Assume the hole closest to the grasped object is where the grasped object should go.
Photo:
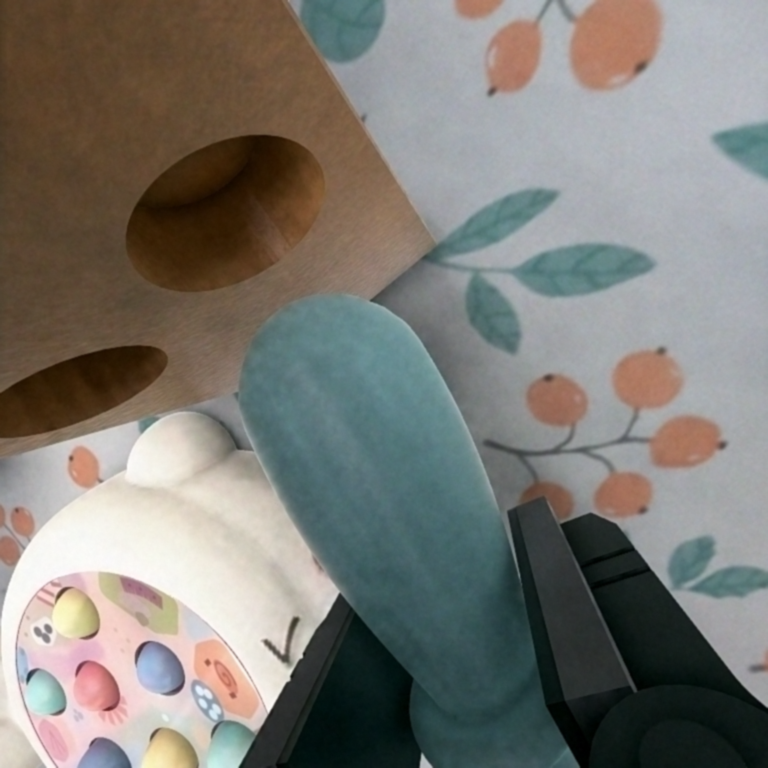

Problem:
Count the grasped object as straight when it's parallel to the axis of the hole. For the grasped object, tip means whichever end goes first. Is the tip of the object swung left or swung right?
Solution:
It's swung right.
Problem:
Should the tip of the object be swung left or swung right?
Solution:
It should be swung left.
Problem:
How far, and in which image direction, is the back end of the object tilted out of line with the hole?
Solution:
7° to the left
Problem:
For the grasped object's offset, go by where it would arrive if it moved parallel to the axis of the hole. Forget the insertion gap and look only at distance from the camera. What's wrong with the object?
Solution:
Too far from the camera.
